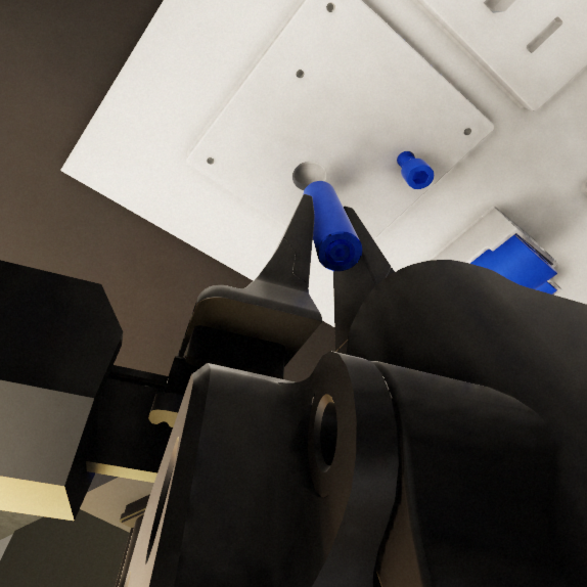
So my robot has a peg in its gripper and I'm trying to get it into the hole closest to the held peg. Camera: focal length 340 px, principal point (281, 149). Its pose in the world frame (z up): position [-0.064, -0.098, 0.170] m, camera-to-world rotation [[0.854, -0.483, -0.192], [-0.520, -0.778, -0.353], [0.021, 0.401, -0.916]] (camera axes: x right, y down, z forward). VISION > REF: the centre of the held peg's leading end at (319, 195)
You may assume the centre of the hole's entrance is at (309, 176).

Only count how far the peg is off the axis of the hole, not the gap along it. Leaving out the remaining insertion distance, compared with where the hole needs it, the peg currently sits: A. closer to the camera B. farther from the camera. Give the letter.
B

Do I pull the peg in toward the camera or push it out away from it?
Pull it in toward the camera, 5.4 mm.

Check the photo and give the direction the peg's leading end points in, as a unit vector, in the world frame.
[-0.09, -0.09, -0.99]

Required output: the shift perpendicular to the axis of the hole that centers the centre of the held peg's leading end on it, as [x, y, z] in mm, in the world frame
[-0.9, 6.0, 0.0]

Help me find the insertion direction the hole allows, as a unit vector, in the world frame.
[0.00, 0.00, -1.00]

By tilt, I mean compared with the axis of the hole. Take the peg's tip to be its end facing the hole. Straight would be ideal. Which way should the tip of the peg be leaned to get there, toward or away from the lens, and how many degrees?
Toward the lens, 7°

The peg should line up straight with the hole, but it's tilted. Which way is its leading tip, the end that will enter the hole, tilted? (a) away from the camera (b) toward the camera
a

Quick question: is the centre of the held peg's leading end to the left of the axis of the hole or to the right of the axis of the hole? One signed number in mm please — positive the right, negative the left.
2.8

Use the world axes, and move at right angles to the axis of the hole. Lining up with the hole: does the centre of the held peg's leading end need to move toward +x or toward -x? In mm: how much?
0.9 mm -x

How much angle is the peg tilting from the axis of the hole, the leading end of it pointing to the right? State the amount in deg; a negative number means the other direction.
-3
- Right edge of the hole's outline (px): (325, 173)
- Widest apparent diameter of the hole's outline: 34 px
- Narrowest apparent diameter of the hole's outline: 29 px
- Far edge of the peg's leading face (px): (322, 210)
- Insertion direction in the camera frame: [-0.02, -0.40, 0.92]
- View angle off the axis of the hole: 29 deg
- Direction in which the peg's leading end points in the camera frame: [-0.05, -0.28, 0.96]
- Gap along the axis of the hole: 11.2 mm
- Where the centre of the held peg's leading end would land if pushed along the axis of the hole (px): (316, 184)
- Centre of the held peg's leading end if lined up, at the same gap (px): (311, 187)
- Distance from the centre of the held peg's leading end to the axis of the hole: 6.1 mm
